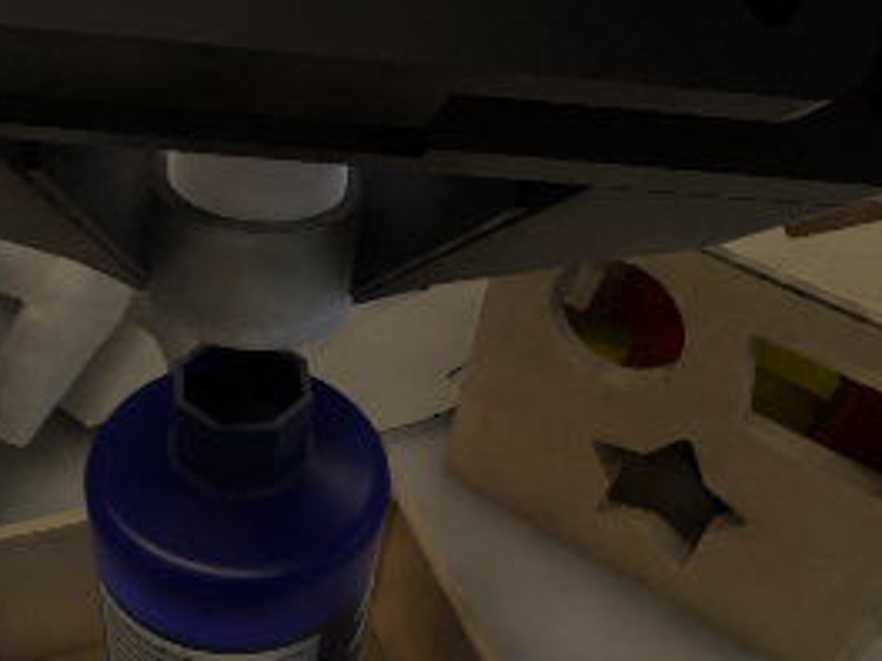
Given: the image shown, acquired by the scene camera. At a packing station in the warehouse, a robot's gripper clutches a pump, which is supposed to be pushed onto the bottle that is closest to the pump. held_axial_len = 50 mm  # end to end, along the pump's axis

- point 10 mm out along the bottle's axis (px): [244, 330]
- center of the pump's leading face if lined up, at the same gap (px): [246, 275]
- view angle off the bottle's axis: 46 deg
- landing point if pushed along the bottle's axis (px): [246, 393]
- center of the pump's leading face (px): [250, 288]
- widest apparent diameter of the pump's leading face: 206 px
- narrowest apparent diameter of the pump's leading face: 114 px
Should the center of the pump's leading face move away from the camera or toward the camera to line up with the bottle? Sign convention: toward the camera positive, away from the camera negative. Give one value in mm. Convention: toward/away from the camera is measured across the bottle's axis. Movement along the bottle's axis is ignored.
-2.9
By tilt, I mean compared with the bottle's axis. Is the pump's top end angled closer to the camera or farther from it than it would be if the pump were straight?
It's angled farther from the camera.
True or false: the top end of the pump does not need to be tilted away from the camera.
True
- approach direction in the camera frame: [-0.09, 0.73, 0.67]
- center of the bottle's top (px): [242, 380]
